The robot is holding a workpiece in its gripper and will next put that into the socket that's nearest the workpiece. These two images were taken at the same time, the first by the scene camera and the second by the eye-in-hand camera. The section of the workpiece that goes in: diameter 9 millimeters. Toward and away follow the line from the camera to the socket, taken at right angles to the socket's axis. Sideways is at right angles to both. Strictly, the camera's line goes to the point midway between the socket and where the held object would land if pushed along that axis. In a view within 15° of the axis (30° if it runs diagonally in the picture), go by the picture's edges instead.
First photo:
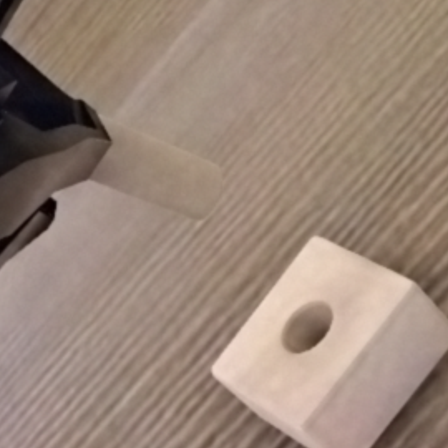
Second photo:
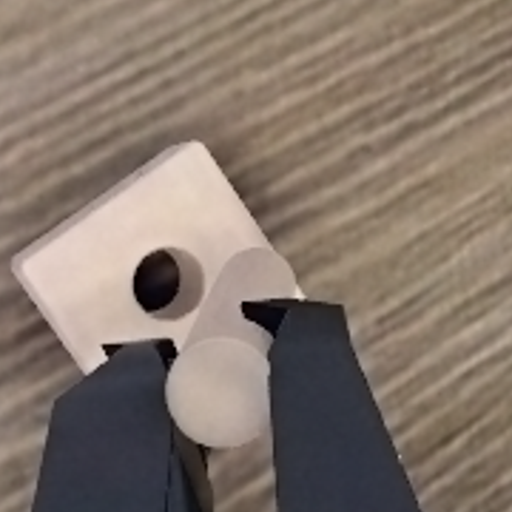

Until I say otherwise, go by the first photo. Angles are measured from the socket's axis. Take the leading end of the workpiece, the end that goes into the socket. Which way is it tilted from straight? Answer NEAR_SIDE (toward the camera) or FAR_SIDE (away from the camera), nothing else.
NEAR_SIDE
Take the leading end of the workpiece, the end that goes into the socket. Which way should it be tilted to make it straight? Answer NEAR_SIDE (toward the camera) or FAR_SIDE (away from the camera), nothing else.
FAR_SIDE
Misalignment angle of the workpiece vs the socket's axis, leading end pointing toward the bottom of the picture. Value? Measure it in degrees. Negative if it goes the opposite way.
-20.0
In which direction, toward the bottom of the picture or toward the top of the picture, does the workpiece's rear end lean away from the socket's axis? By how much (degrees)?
20.0° down
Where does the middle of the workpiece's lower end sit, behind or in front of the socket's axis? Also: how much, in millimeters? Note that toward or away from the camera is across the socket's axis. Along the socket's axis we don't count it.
0.4 mm in front
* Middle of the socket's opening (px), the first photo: [305, 325]
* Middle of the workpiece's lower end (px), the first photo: [205, 192]
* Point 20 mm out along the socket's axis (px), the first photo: [234, 255]
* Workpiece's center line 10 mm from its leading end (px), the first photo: [150, 170]
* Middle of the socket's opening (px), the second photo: [169, 283]
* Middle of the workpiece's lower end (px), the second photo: [256, 286]
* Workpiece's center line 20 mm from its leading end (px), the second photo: [243, 317]
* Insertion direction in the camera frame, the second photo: [-0.31, 0.07, 0.95]
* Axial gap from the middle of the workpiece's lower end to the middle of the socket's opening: 32.0 mm
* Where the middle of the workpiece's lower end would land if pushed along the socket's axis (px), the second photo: [194, 274]
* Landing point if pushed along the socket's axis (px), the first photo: [322, 310]
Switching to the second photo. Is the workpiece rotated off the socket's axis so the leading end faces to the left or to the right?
Right
